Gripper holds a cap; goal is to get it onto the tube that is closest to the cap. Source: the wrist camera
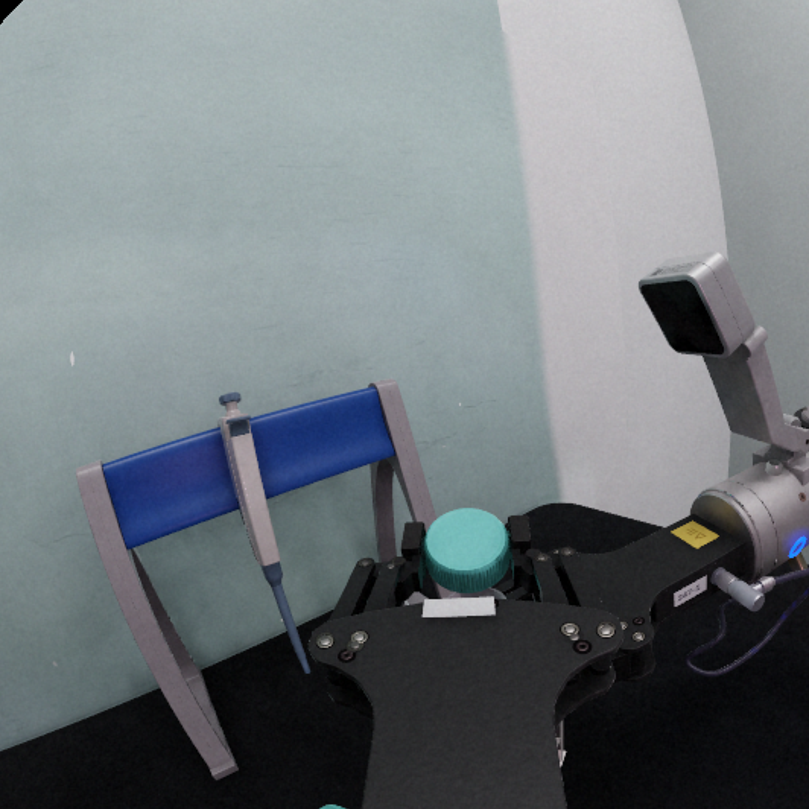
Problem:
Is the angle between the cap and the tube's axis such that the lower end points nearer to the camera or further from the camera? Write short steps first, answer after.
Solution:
If it were straight, the cap would be seen about 60° from end-on
It's seen about 36° from end-on
Its top leans 60 - 36 = 24° nearer to the camera, so its lower end points further from the camera
=> Further
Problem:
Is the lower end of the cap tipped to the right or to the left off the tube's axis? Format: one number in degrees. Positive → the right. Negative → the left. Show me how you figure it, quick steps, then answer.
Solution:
Lower end at [468, 558]
10 mm back along its center line: [466, 543]
If it were straight, that would be at [465, 536]
The difference has a component of 0.4 px to the right
At about 2.52 px/mm, that's 0.4 / 2.52 = 0.2 mm
Its top leans asin(0.2 / 10) = 1° that way, so its lower end points to the left
=> -1
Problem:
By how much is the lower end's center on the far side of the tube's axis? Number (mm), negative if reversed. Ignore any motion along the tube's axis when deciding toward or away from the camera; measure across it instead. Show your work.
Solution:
Lower end at [468, 558], tube at [473, 604]
Gap along the axis ≈ 19.9 mm
Pushed straight on, it lands at [473, 597]
Its miss has a component of 7.2 px further from the camera
Scale that way ≈ 1.34 px/mm
Offset = 7.2 / 1.34 = 5.4 mm
=> 5.4
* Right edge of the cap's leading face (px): [509, 552]
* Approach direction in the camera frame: [0.10, 0.94, 0.32]
